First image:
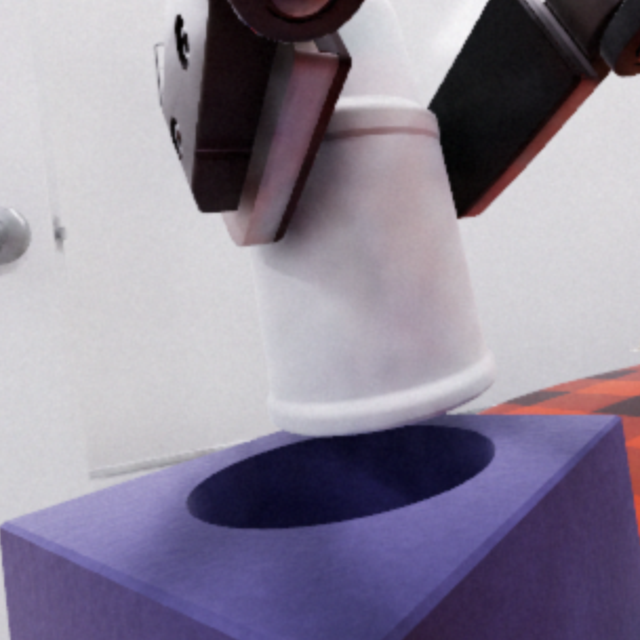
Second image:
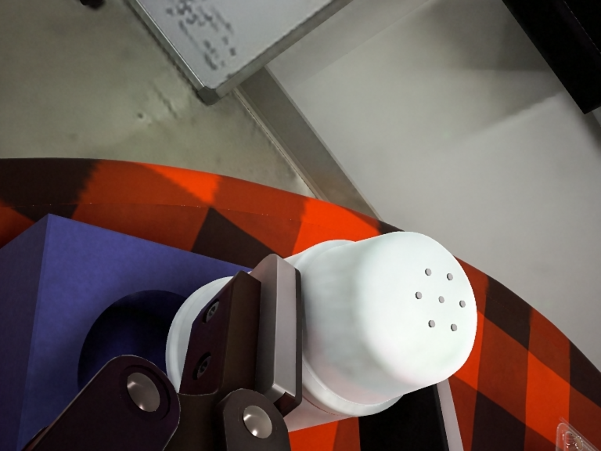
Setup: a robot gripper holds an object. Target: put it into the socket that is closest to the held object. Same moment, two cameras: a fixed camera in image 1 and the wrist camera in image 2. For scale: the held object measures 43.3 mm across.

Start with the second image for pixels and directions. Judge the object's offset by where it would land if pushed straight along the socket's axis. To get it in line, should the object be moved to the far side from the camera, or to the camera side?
To the camera side, 19 mm.
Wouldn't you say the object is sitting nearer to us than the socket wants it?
No
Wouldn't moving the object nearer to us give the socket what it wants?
Yes
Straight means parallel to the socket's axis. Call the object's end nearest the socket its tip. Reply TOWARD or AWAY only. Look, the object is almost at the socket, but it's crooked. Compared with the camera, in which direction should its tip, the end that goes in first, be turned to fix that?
TOWARD
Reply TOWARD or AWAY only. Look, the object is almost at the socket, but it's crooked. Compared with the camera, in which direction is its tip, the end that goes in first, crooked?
AWAY
